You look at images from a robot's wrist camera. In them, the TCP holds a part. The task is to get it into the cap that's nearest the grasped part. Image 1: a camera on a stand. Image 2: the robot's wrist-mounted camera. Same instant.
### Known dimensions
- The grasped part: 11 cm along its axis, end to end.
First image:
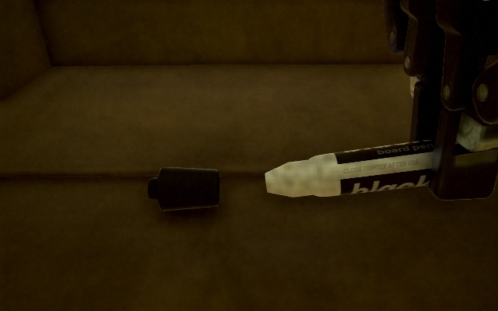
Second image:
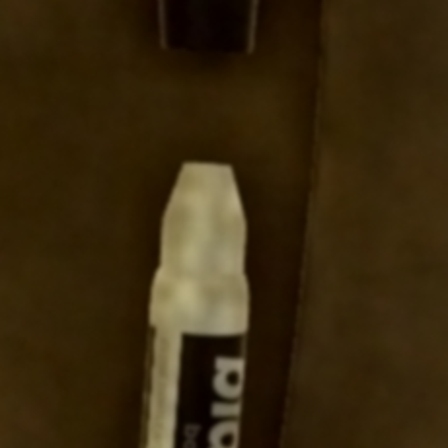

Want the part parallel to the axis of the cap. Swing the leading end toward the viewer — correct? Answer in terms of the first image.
Yes
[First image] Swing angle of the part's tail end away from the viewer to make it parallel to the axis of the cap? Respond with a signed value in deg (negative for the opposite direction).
+7
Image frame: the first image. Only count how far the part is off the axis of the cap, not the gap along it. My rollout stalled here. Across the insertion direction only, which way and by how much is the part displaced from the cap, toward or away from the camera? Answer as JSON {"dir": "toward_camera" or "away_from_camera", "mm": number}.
{"dir": "toward_camera", "mm": 1.0}
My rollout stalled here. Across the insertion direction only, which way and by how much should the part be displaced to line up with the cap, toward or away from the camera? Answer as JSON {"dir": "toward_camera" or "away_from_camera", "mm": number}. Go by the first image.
{"dir": "away_from_camera", "mm": 1.0}
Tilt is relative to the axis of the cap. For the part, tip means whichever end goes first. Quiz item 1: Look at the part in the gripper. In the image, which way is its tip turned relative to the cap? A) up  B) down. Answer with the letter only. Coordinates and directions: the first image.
B
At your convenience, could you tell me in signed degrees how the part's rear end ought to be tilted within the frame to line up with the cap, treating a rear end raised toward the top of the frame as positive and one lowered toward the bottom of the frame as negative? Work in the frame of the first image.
-6°
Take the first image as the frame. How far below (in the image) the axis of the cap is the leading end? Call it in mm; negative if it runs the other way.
-1.8
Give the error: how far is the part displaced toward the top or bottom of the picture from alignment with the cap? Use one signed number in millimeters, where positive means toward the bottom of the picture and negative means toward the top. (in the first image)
-1.8 mm
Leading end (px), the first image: (266, 182)
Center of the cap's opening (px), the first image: (217, 187)
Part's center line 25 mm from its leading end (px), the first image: (327, 175)
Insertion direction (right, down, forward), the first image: [-1.00, 0.01, -0.02]
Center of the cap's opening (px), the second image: (206, 49)
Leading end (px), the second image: (207, 164)
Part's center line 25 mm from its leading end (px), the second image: (199, 306)
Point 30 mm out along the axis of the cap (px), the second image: (201, 217)
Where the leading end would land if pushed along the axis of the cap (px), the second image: (210, 49)
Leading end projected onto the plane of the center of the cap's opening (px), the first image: (217, 183)
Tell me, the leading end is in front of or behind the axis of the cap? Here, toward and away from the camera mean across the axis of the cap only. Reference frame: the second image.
In front
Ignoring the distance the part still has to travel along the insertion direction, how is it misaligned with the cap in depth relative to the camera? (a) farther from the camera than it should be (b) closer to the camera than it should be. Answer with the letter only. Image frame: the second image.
b
